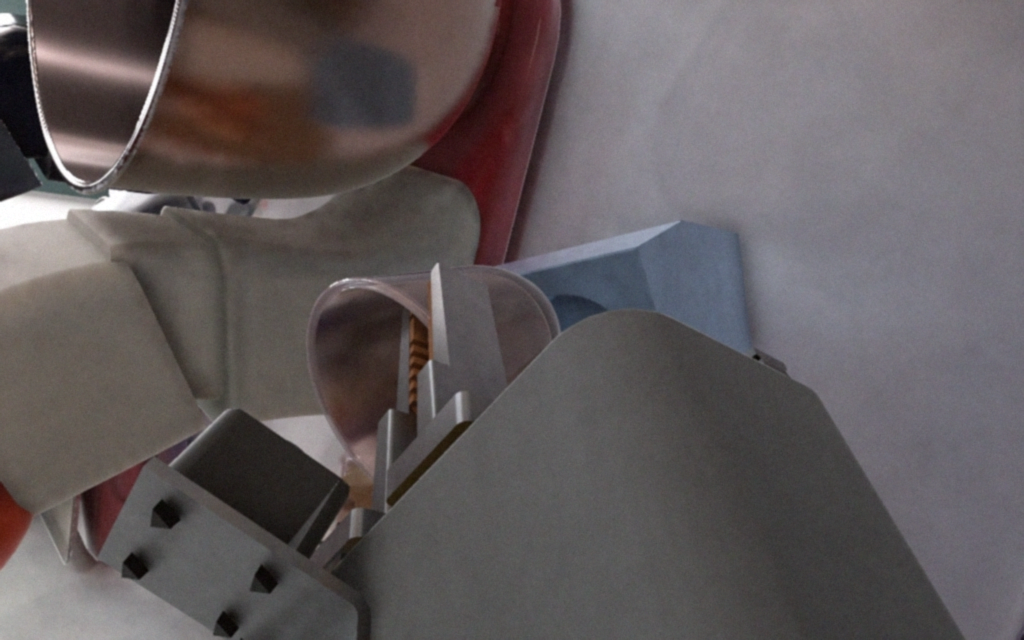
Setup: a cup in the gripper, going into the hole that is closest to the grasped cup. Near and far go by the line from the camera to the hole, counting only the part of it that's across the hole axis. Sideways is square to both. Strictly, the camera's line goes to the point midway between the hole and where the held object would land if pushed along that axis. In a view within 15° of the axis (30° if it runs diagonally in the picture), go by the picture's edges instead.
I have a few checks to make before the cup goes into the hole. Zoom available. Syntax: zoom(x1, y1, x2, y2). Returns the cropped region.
zoom(220, 60, 690, 530)
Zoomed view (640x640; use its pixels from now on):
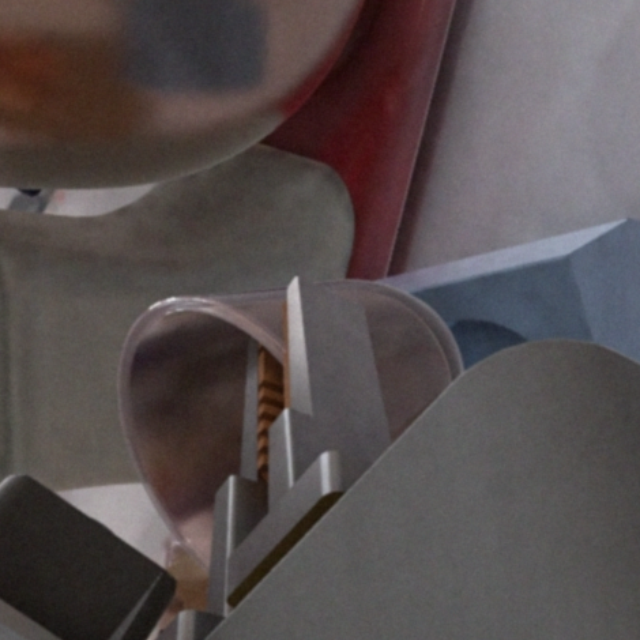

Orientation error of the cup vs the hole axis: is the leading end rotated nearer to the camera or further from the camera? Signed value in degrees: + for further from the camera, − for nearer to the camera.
0

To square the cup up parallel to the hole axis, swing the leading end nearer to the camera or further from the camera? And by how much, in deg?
0°

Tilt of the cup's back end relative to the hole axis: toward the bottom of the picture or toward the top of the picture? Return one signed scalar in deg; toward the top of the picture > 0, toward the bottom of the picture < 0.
0

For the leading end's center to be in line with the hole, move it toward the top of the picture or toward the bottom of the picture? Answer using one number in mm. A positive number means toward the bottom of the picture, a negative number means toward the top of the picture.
25

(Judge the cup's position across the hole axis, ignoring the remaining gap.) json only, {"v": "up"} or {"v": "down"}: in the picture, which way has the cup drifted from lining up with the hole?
{"v": "up"}
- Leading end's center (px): (402, 360)
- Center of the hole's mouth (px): (487, 412)
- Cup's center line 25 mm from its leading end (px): (340, 396)
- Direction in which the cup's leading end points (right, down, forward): [0.60, -0.34, 0.73]
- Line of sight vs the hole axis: 40°
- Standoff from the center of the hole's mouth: 22 mm
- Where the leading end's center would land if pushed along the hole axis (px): (448, 332)
